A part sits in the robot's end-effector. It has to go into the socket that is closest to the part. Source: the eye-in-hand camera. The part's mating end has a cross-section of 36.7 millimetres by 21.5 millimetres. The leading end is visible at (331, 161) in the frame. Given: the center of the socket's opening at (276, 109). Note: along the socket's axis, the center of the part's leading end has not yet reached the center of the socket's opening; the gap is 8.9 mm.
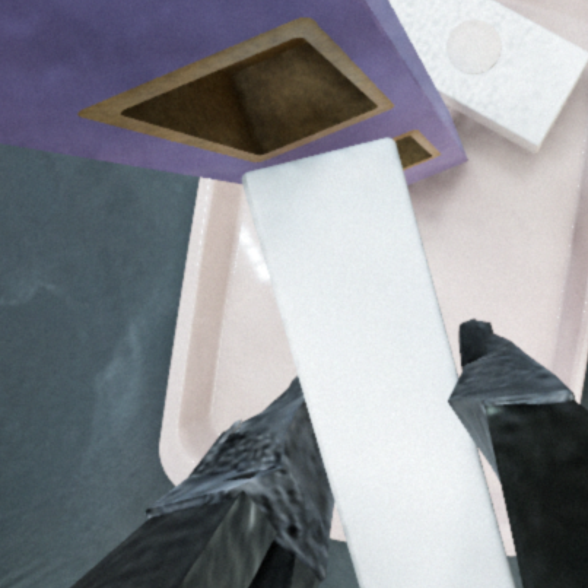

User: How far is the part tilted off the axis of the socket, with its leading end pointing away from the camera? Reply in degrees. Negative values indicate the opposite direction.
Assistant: -8
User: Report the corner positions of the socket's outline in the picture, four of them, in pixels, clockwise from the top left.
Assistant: (115, 113), (300, 35), (379, 107), (260, 156)
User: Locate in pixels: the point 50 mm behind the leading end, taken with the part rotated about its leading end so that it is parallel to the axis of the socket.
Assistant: (439, 444)
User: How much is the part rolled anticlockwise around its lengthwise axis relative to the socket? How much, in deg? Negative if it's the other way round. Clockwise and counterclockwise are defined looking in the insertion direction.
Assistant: -10
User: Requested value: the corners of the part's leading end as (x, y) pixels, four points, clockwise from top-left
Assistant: (237, 173), (393, 135), (394, 153), (288, 180)
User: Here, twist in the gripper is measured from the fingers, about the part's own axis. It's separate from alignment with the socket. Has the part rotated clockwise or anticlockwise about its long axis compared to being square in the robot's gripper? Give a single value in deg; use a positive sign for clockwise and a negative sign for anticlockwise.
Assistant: 9
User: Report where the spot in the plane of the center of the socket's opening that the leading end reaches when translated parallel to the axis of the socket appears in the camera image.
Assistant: (313, 113)
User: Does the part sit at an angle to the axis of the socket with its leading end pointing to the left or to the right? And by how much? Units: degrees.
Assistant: Right, 5°
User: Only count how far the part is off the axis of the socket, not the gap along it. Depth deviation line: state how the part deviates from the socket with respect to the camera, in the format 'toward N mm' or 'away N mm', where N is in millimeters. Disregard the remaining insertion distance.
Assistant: away 7.2 mm
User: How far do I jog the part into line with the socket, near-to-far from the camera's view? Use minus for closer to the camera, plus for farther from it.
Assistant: -7.2 mm
